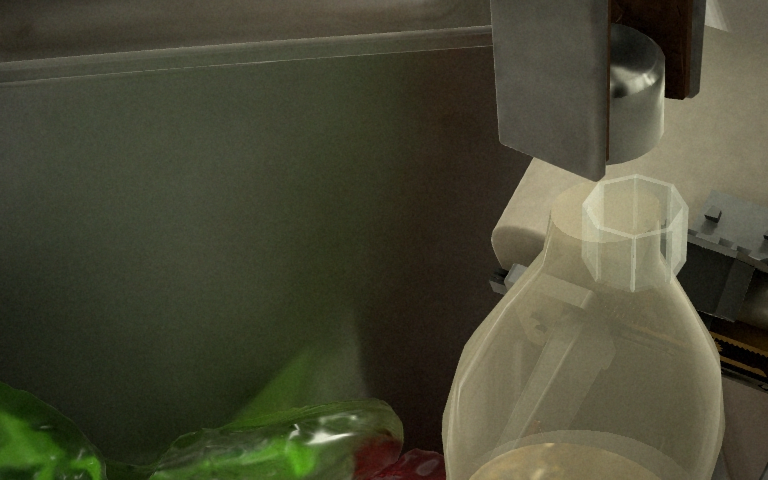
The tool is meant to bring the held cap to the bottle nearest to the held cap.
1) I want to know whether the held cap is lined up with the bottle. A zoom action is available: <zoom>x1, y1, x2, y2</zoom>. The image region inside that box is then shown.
<zoom>440, 0, 720, 280</zoom>
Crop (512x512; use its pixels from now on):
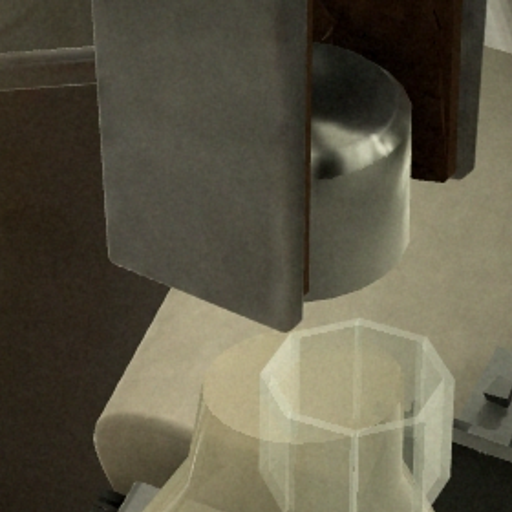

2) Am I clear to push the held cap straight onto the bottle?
No. Move the held cap 9 mm right. Then slide it straight on.
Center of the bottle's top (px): (357, 375)
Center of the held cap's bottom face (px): (289, 231)
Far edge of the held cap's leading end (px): (291, 162)
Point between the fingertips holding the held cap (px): (293, 210)
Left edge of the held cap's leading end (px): (169, 230)
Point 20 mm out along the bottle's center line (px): (361, 249)
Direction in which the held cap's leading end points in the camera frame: [0.06, 0.78, 0.62]
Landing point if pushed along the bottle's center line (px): (287, 372)
